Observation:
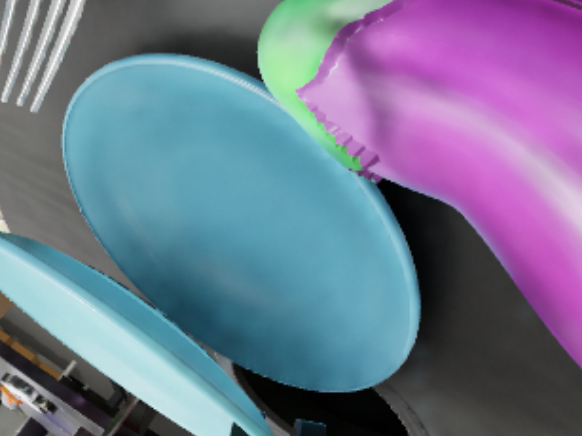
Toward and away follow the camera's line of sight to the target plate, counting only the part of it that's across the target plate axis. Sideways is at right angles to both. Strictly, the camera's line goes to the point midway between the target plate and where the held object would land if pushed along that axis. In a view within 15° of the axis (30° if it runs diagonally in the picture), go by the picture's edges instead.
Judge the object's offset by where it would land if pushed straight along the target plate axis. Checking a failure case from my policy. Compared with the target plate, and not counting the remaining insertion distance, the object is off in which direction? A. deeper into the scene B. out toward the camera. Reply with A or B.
A
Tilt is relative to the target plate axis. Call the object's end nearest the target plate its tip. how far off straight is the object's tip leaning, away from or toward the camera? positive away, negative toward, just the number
-9°
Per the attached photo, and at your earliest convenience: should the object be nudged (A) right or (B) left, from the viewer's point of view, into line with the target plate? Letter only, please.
A
